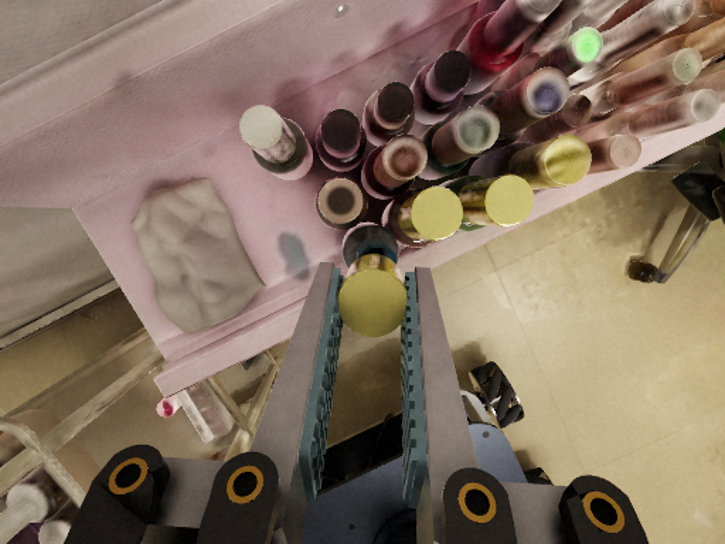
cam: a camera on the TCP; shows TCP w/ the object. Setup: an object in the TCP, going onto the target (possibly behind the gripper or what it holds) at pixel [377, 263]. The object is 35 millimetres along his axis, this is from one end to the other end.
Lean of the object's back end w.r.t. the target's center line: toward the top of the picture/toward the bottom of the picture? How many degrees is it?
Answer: 0.3° down

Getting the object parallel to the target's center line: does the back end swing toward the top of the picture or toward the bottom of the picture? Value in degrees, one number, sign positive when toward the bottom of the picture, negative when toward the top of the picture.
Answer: -0.3

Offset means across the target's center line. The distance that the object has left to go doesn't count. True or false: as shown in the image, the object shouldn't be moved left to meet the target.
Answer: True

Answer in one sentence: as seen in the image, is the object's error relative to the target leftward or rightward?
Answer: Its error is leftward.

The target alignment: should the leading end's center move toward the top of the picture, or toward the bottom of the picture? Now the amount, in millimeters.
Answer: 5 mm up

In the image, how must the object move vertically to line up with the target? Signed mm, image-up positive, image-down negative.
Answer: +5 mm

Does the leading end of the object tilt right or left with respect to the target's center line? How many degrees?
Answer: 5.0° right
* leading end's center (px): [373, 281]
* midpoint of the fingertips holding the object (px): [373, 299]
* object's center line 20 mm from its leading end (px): [373, 292]
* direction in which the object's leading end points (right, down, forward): [0.04, -0.16, 0.99]
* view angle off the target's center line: 9.1°

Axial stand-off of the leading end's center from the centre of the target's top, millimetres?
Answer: Hard to tell from nearly end-on: about 1 to 18 mm. A side view would settle it.
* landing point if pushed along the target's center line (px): [371, 276]
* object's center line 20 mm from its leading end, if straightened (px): [378, 292]
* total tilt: 5.0°
